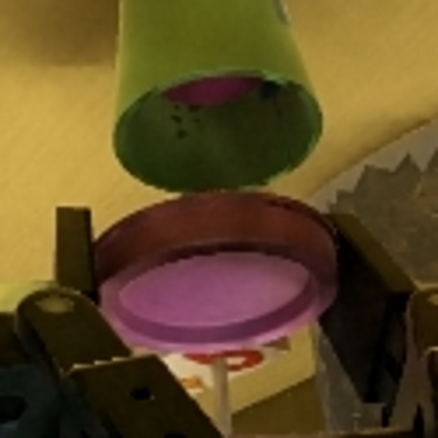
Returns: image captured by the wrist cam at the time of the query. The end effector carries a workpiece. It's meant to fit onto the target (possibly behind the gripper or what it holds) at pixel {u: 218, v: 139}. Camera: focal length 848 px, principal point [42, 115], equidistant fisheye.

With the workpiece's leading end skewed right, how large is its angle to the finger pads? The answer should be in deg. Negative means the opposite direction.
-1
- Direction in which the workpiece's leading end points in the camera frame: [0.01, -0.77, 0.63]
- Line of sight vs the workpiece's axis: 61°

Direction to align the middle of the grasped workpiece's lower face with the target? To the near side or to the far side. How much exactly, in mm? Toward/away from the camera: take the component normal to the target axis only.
Near side, 0.7 mm
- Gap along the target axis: 28.0 mm
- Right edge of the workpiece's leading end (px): [337, 244]
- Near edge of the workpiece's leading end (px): [203, 191]
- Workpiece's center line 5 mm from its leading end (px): [214, 284]
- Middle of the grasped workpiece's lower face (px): [212, 261]

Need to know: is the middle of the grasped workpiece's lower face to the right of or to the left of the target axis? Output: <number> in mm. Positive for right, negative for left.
-4.1

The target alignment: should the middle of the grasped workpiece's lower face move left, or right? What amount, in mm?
Right, 4.1 mm
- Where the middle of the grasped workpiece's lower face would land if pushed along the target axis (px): [200, 143]
